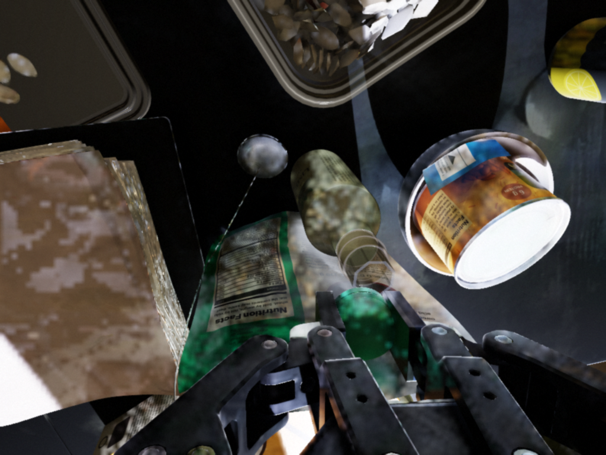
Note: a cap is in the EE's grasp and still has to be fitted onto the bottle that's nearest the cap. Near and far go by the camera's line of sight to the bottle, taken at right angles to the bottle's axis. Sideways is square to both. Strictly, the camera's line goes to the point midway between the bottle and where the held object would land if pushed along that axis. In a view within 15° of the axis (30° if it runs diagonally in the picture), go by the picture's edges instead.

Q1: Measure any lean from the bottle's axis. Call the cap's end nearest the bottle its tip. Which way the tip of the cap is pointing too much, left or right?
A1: It points too much to the right.
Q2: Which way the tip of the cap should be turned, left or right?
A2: It should be turned to the left.
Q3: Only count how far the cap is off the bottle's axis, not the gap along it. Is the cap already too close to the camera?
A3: No
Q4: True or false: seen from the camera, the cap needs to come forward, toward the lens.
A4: True
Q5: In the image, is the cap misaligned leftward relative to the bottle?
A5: Yes
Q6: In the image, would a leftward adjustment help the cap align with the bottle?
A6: No
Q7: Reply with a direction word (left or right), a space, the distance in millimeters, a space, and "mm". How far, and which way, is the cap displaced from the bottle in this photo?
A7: left 12.3 mm
